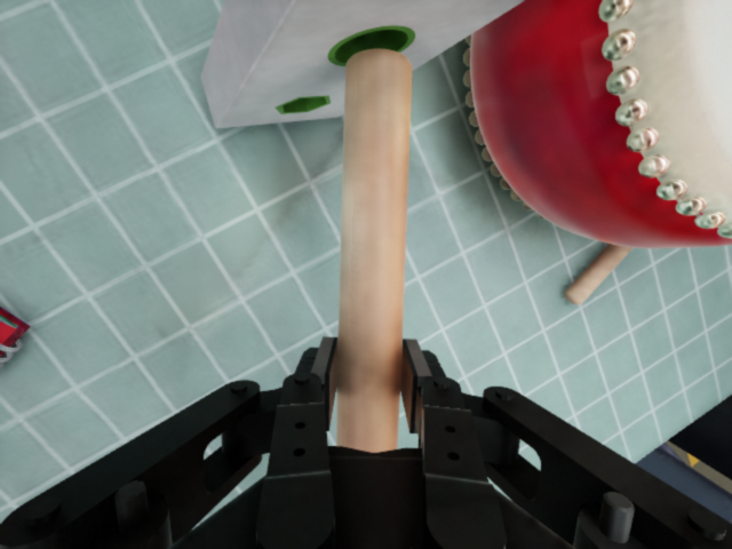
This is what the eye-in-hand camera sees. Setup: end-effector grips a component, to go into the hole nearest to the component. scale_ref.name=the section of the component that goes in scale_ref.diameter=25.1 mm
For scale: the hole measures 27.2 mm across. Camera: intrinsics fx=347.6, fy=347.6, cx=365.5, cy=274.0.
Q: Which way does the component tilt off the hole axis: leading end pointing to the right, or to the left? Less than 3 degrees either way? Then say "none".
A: Right
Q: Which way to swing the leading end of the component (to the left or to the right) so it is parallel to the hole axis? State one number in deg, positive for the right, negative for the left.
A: -13
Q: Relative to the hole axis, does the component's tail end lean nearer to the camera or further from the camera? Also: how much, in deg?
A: Nearer, 5 degrees
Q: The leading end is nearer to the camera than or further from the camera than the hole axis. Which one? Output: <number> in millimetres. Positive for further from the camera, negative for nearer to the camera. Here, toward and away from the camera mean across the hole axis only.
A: 1.7
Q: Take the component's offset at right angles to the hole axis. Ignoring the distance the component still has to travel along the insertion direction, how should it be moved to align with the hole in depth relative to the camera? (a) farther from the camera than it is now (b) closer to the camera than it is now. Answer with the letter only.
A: b
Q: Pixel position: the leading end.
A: (378, 60)
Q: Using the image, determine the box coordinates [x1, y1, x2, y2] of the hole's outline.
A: [334, 29, 408, 63]
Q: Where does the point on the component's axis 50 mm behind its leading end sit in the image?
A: (374, 198)
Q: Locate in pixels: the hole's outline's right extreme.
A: (408, 38)
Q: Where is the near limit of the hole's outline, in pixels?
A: (368, 32)
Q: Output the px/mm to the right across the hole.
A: 2.8
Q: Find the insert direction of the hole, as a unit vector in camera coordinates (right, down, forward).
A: [-0.20, -0.95, -0.24]
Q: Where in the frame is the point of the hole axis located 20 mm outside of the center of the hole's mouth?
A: (381, 106)
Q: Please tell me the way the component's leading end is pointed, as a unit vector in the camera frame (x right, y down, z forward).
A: [0.03, -0.98, -0.18]
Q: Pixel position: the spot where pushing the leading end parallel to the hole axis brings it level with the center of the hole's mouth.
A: (376, 48)
